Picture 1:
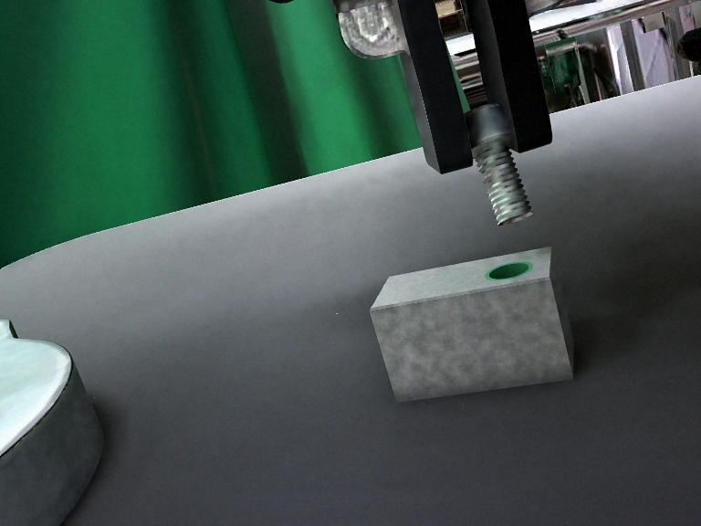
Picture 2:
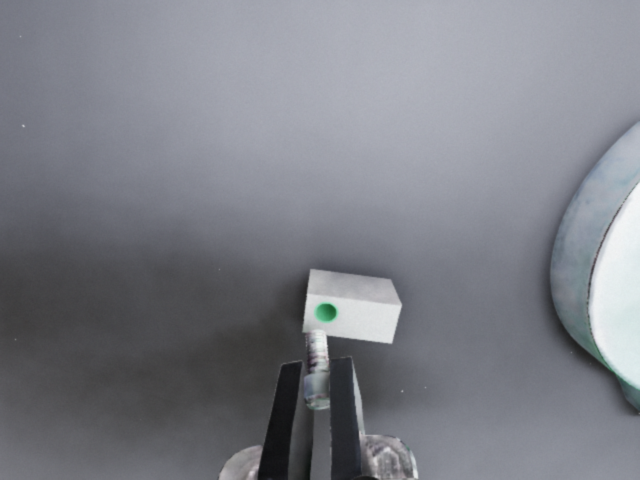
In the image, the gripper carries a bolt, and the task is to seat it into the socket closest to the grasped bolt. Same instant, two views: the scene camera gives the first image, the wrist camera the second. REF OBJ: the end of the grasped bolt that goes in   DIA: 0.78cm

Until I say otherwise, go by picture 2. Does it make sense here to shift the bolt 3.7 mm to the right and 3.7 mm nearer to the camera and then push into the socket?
Not yet. Swing the bolt's tail end 7° to the left and 24° nearer to the camera, pivoting on its leading end. Then make that move, and push it straight in.
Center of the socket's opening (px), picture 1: (508, 271)
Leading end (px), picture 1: (515, 218)
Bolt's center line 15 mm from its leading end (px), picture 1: (492, 153)
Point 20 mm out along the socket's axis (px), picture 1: (487, 181)
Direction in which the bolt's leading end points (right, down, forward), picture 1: [0.30, 0.94, -0.17]
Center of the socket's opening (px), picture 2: (326, 312)
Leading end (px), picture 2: (315, 334)
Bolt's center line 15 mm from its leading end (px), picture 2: (318, 374)
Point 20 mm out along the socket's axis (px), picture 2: (325, 345)
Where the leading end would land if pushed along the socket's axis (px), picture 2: (316, 319)
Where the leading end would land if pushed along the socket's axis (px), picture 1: (525, 261)
